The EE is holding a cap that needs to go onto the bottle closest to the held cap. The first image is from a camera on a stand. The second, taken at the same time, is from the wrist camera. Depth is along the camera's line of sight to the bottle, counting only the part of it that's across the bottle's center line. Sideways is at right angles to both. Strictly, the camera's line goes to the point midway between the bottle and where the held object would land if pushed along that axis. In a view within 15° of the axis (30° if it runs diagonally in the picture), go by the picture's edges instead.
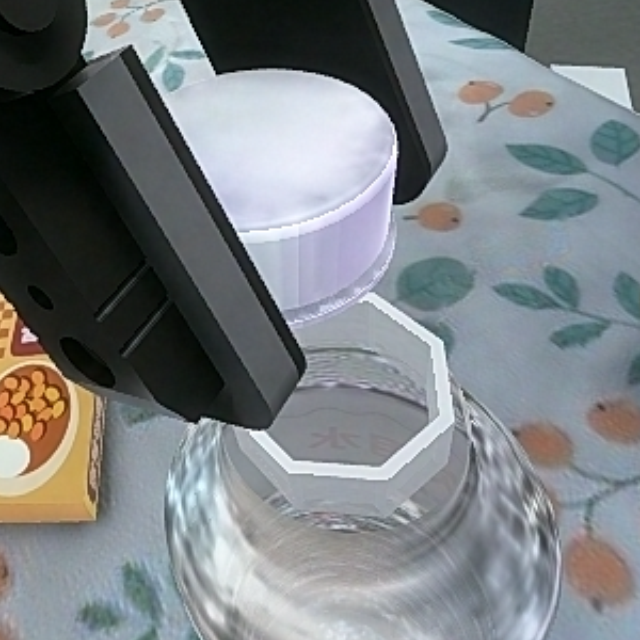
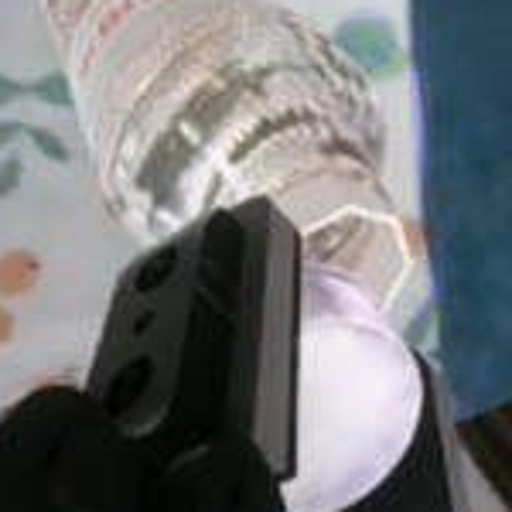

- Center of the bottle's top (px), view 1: x=333, y=375
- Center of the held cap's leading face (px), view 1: x=251, y=232
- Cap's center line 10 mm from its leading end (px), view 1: x=246, y=166
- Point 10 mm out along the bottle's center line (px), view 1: x=329, y=327
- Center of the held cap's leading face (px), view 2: x=283, y=361
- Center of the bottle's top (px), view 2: x=342, y=276
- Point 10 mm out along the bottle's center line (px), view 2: x=369, y=314
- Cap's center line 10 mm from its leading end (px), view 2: x=306, y=408
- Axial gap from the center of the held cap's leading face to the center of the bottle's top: 12 mm
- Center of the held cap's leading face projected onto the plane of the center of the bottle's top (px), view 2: x=256, y=308
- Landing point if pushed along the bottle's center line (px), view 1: x=263, y=293

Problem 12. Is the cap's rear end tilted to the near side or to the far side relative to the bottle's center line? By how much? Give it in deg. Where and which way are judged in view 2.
Near side, 6 deg

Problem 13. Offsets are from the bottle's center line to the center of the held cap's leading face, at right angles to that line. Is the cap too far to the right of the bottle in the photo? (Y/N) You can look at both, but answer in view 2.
N
